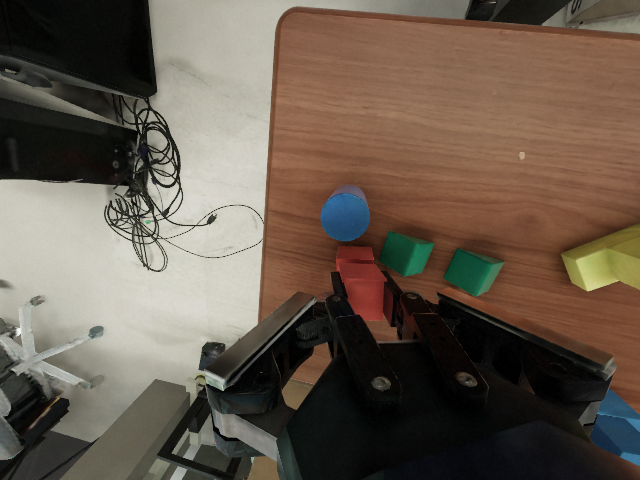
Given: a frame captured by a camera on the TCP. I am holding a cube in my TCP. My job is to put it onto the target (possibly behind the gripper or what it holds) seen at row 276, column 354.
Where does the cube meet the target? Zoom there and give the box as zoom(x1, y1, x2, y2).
zoom(300, 230, 400, 330)
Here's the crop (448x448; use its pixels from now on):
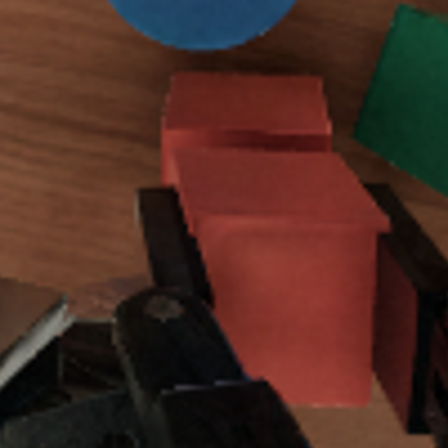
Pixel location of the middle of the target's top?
[243, 208]
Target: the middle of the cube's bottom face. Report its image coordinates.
[246, 231]
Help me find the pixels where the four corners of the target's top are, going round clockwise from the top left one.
[159, 126], [332, 132], [325, 287], [160, 278]
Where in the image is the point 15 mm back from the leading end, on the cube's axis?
[263, 269]
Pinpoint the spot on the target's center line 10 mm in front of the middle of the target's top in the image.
[242, 235]
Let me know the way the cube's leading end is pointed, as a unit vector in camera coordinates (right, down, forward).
[-0.03, -0.23, 0.97]
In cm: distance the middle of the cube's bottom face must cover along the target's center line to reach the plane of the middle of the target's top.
0.59 cm
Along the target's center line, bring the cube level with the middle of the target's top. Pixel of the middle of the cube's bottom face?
[247, 215]
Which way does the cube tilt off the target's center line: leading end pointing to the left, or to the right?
left
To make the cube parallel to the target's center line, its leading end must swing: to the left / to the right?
right
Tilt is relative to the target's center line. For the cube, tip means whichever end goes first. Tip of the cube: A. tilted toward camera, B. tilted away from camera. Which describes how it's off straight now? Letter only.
B
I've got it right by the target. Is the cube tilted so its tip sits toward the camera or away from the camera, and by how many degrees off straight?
Tip away from the camera, 5°
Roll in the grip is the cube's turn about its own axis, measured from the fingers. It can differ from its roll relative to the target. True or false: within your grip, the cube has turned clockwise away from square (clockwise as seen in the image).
True
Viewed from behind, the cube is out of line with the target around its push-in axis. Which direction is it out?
Clockwise
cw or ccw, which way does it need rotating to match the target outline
ccw
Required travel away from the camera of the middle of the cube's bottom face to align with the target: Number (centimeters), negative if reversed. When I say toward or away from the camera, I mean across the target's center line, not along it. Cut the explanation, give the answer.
-0.14
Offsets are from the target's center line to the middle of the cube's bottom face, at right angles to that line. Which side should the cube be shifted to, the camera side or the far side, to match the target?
The camera side, 1.4 mm.
